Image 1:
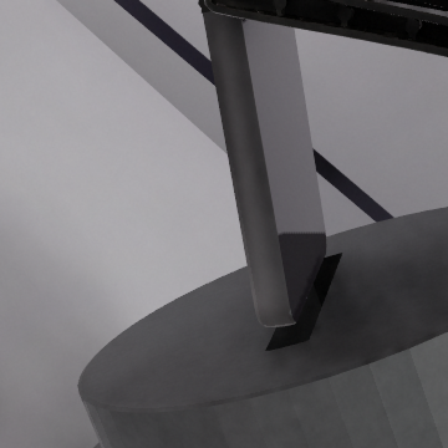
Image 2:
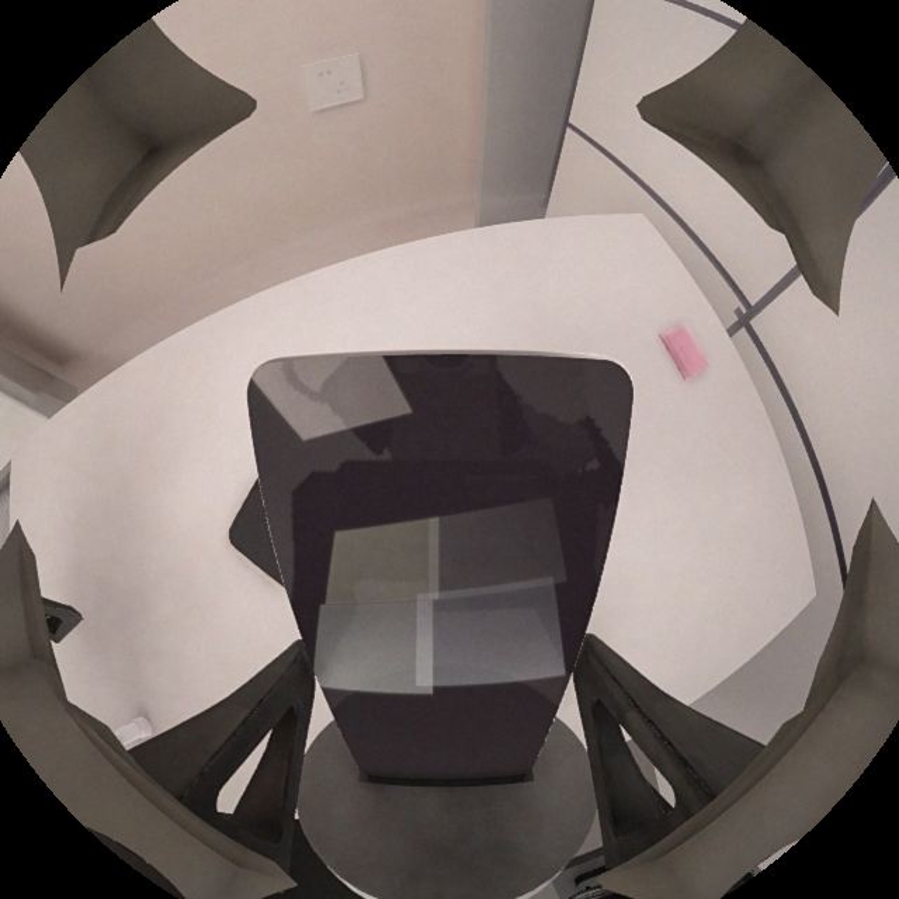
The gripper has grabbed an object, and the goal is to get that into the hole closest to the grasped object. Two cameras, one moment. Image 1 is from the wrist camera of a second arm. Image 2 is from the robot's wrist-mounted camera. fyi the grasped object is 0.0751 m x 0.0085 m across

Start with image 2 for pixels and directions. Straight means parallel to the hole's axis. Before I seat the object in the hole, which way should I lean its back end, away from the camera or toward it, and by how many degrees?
Away from the camera, by 10 degrees.
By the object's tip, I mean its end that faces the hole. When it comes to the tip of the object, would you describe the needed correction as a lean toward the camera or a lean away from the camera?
Toward
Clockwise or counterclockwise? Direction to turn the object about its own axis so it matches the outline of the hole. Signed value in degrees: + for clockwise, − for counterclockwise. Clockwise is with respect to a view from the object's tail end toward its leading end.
0
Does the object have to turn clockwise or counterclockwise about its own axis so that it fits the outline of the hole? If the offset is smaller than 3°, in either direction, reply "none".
none
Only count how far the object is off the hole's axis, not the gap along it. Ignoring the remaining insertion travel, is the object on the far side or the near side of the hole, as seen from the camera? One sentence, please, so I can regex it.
It is on the far side.
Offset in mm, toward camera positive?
-1.9 mm
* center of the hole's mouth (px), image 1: (307, 297)
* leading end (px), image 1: (297, 289)
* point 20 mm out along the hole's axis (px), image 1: (283, 229)
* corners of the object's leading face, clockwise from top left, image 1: (298, 256), (327, 252), (295, 329), (260, 333)
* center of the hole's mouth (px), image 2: (446, 777)
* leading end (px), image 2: (445, 771)
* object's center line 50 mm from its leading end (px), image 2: (444, 723)
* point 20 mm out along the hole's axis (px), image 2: (445, 755)
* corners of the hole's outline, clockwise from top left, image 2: (361, 763), (530, 763), (534, 781), (357, 781)
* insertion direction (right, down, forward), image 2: [0.01, 0.99, 0.14]
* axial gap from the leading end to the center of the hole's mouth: 3.0 mm
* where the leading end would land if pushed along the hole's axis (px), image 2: (445, 774)
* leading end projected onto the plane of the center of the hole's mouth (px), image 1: (300, 299)
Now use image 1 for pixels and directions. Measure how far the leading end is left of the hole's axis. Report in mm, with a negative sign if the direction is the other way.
1.9
